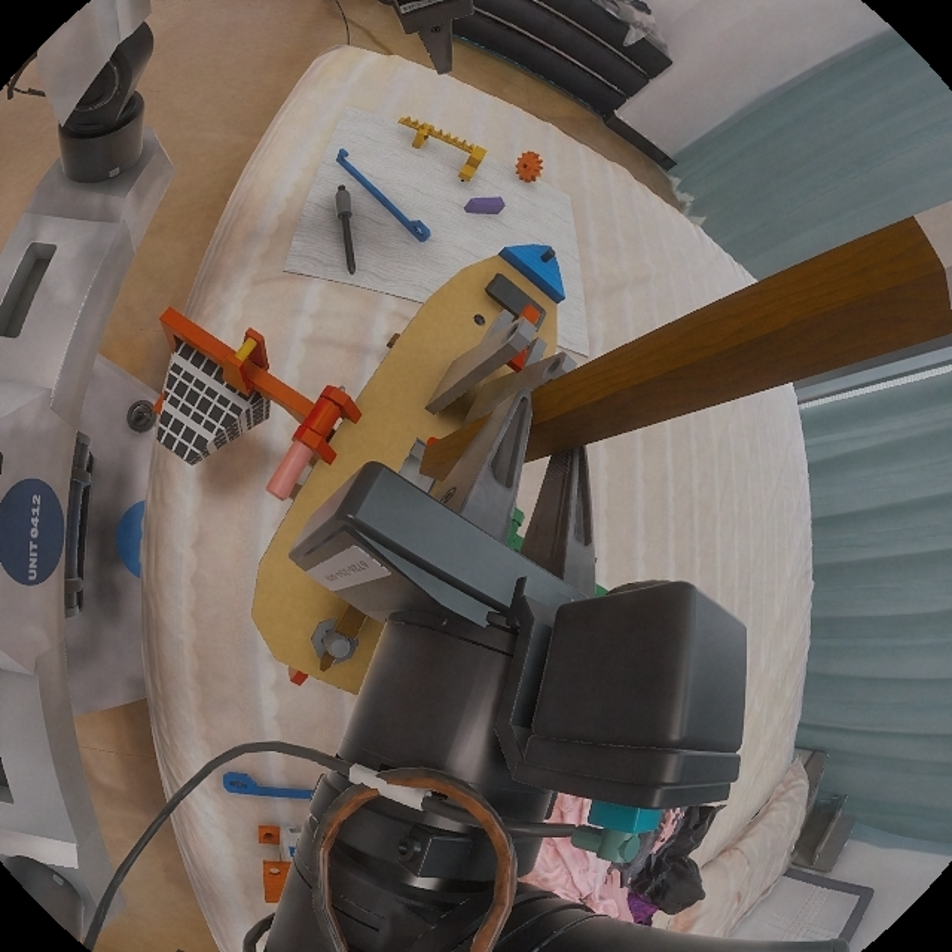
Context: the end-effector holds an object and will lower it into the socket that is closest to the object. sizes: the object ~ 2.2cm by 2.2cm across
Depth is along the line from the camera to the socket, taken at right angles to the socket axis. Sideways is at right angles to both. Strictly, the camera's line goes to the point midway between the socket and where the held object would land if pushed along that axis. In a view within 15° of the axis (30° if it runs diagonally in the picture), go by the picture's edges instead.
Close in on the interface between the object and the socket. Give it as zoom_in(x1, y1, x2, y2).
zoom_in(370, 400, 520, 550)
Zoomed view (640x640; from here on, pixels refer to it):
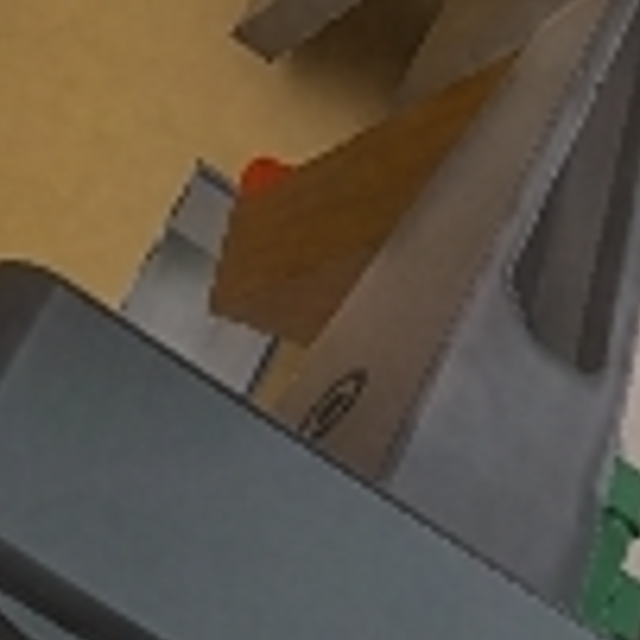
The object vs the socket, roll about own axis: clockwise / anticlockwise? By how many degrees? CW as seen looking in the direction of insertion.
14° anticlockwise
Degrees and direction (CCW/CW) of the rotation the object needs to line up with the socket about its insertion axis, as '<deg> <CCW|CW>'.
14 CW
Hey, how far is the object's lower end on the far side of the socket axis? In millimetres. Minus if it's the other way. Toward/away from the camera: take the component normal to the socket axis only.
-0.5
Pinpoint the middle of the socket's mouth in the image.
(220, 292)
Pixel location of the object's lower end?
(291, 263)
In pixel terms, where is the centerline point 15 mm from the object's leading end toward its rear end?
(341, 241)
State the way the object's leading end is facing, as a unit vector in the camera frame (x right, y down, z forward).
[-0.50, 0.16, 0.85]
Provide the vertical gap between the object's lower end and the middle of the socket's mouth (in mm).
26.6
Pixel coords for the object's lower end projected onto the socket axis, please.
(293, 259)
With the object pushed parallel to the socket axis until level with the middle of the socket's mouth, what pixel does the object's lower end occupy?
(218, 295)
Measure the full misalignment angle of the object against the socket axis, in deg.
1
